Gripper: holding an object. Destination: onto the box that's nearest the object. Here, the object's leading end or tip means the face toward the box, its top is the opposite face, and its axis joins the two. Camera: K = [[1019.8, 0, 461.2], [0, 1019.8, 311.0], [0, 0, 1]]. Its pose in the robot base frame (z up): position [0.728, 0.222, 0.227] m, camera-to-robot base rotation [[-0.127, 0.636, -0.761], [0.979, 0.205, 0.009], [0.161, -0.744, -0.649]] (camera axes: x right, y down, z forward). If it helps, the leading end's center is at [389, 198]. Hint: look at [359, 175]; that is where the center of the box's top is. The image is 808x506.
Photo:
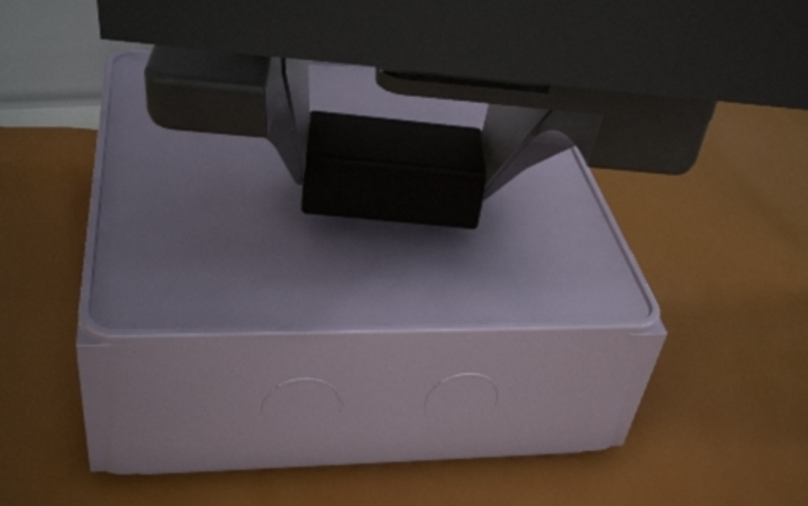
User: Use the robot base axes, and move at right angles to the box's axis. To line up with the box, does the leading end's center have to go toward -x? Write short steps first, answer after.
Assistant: Move to the right ≈ -9.7 mm, along [-0.12, 0.99, 0.00]
Move away from the viewer ≈ 14.3 mm, along [-0.99, -0.12, 0.00]
x: -9.7 × -0.12 + 14.3 × -0.99 = -13.0 mm
=> Yes

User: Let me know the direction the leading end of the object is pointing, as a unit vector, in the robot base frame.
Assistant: [0.02, 0.01, -1.00]

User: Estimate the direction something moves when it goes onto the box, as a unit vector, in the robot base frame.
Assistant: [0.00, 0.00, -1.00]

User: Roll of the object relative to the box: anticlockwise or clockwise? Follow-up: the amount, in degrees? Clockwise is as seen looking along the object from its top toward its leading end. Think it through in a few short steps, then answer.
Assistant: Across its leading end, its midline runs from [302, 190] to [474, 206]
Matched to the box, that would run from [302, 197] to [473, 199]
So it's rolled about 8° clockwise
=> Clockwise, 8 degrees

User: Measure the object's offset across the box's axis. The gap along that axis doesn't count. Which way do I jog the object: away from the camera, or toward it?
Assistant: away

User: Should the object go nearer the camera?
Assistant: No

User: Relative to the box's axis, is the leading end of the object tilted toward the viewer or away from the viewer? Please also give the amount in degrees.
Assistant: Toward, 1 degree

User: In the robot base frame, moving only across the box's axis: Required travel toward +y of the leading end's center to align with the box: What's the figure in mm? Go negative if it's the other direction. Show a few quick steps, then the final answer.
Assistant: Move to the right ≈ -9.7 mm, along [-0.12, 0.99, 0.00]
Move away from the viewer ≈ 14.3 mm, along [-0.99, -0.12, 0.00]
y: -9.7 × 0.99 + 14.3 × -0.12 = -11.3 mm
=> -11.3

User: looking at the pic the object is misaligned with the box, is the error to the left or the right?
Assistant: to the right

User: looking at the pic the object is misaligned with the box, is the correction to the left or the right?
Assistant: to the left

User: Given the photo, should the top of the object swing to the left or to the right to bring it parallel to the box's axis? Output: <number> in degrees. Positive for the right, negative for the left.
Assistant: 1

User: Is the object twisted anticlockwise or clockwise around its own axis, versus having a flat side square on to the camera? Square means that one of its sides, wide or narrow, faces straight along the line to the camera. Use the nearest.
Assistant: Anticlockwise

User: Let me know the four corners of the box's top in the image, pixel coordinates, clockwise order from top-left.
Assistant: [112, 54], [535, 74], [659, 323], [85, 333]

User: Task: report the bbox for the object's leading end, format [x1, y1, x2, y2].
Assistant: [299, 166, 478, 232]

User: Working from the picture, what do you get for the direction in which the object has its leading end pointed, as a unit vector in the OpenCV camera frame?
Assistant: [-0.15, 0.76, 0.63]

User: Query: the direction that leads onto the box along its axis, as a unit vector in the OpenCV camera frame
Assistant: [-0.16, 0.74, 0.65]

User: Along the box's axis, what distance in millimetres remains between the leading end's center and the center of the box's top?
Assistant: 3.2 mm

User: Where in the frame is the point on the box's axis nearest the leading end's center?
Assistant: [360, 167]

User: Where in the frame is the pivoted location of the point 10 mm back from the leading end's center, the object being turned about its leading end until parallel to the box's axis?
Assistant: [393, 170]

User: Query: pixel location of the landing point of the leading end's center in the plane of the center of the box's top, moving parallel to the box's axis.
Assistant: [388, 207]
